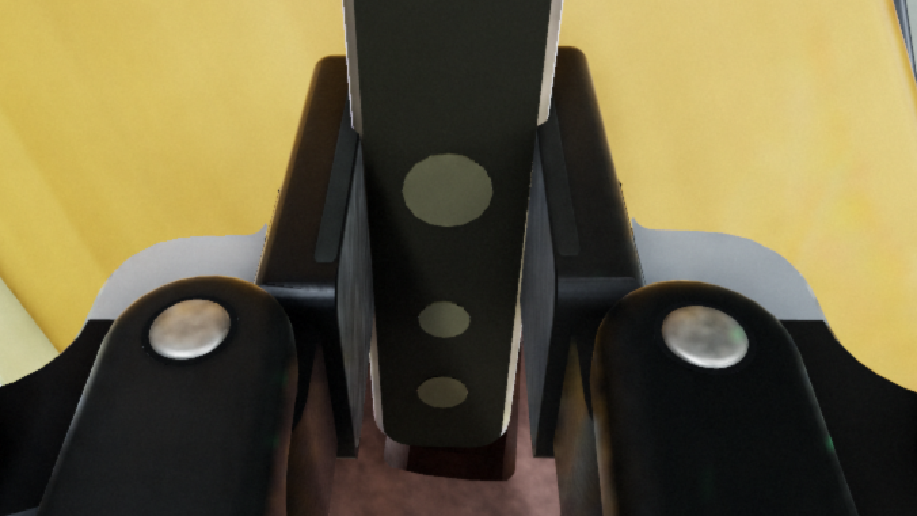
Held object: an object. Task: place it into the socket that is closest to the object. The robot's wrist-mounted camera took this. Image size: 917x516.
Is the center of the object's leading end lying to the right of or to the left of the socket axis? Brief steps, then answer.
Leading end at (442, 377), socket at (456, 398)
Gap along the axis ≈ 4.4 mm
Pushed straight in, it lands at (441, 395)
Its miss has a component of 14.6 px to the left
Scale that way ≈ 6.79 px/mm
Offset = 14.6 / 6.79 = 2.2 mm
So: left

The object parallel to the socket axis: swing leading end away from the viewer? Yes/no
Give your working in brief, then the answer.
If it were straight, the object would be seen about 36° from end-on
It's seen about 39° from end-on
Its rear end leans 39 - 36 = 3° away from the viewer, so its leading end points toward the viewer
So: yes

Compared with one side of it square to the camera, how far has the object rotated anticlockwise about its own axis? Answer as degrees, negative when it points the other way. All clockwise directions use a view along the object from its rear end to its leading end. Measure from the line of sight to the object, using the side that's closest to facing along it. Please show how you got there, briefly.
Across its leading end, its midline runs from (391, 376) to (493, 379)
Square to the camera, that would run from (391, 376) to (493, 379)
So it's rolled about 0°
So: 0

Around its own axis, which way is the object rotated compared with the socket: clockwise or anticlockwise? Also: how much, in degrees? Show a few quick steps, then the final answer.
Across its leading end, its midline runs from (391, 376) to (493, 379)
Matched to the socket, that would run from (392, 373) to (493, 383)
So it's rolled about 5° anticlockwise
So: anticlockwise, 5 deg
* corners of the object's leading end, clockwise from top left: (396, 314), (490, 316), (496, 453), (385, 449)
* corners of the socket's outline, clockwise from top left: (406, 324), (521, 335), (515, 485), (380, 469)
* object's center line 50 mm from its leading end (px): (449, 57)
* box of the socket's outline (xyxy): [380, 324, 521, 485]
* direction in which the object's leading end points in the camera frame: [0.02, 0.72, 0.69]
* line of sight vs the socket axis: 34 deg
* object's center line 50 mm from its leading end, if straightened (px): (452, 72)
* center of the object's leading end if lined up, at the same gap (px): (457, 380)
